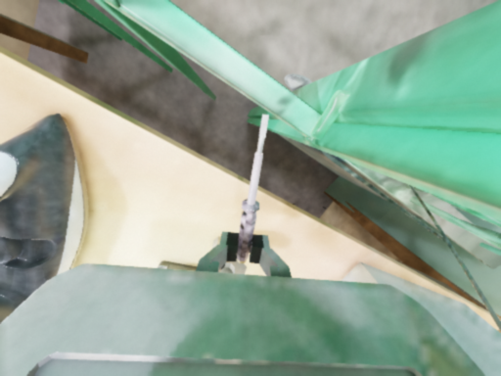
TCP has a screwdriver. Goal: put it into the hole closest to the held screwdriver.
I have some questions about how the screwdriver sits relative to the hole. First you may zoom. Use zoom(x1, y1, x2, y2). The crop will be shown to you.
zoom(180, 210, 280, 310)
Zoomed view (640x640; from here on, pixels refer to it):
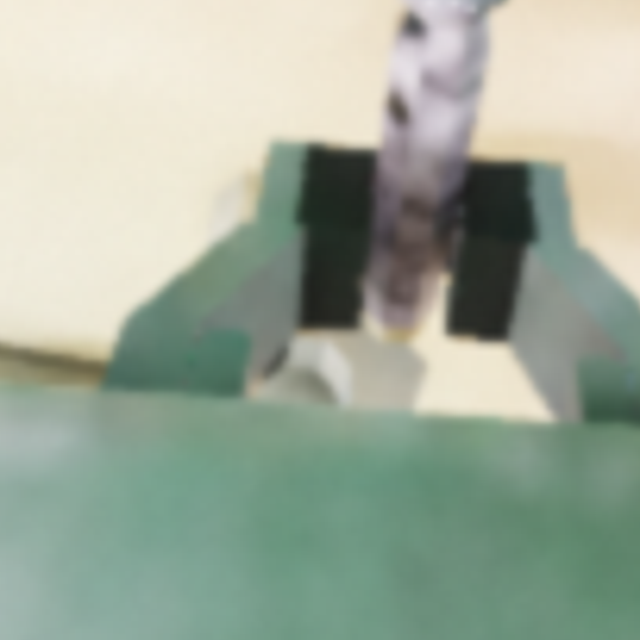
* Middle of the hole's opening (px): (305, 383)
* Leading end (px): (395, 314)
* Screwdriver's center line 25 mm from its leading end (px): (411, 219)
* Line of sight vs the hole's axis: 21°
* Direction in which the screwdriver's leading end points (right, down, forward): [-0.12, 0.78, 0.61]
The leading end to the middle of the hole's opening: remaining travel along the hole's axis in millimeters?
Can't tell exactly from this far: roughly 12 to 33 mm. A closer look would settle it.
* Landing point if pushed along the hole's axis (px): (362, 387)
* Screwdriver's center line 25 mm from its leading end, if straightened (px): (430, 237)
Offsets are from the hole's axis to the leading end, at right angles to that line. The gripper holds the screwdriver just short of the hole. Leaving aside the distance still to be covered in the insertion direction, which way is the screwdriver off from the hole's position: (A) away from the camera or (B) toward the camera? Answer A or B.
A
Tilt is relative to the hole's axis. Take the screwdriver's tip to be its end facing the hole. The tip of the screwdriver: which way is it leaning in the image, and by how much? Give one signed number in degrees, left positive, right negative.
-7°
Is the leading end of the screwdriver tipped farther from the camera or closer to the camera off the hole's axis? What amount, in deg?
3° closer
